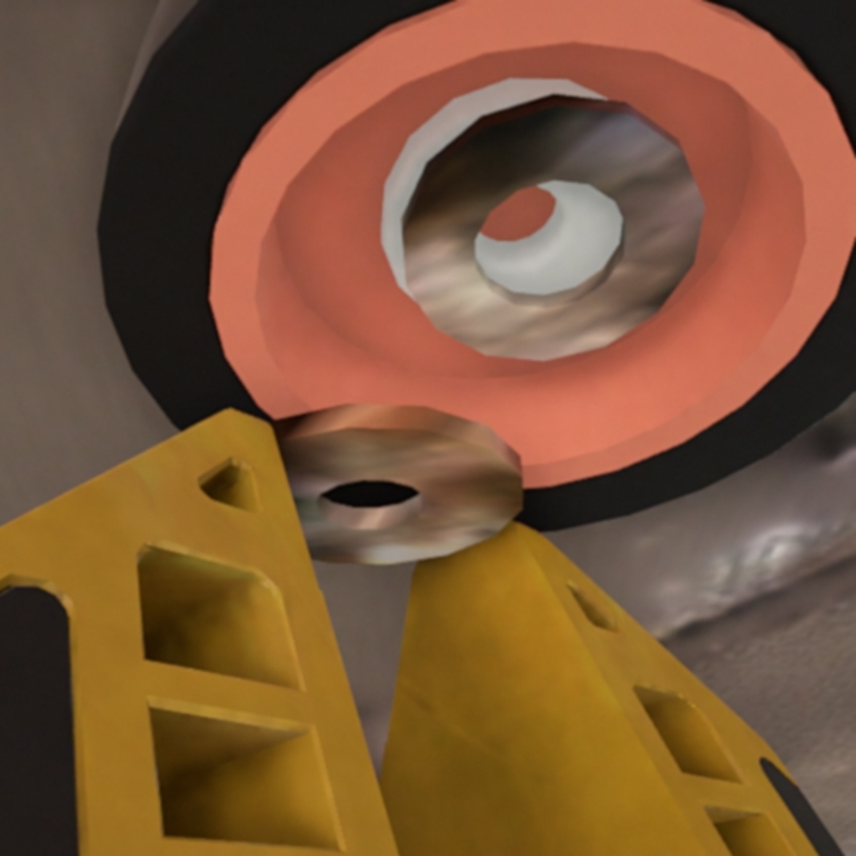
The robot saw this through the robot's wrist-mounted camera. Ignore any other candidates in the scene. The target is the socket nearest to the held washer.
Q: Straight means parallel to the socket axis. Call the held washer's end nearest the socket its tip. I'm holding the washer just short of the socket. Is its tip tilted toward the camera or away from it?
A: Toward the camera.

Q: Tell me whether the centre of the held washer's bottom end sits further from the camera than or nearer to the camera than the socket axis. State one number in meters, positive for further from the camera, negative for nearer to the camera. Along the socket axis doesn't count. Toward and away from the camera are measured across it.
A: +0.017

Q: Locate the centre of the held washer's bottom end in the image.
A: (370, 484)

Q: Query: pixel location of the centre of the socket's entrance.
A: (521, 298)

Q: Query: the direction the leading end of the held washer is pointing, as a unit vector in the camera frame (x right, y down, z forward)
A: [-0.02, -0.90, 0.43]

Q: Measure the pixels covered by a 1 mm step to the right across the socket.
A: 11.9

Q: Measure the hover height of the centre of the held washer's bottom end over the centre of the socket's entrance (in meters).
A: 0.004

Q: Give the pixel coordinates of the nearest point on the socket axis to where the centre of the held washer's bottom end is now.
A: (526, 330)

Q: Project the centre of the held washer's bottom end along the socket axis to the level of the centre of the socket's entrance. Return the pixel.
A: (369, 453)
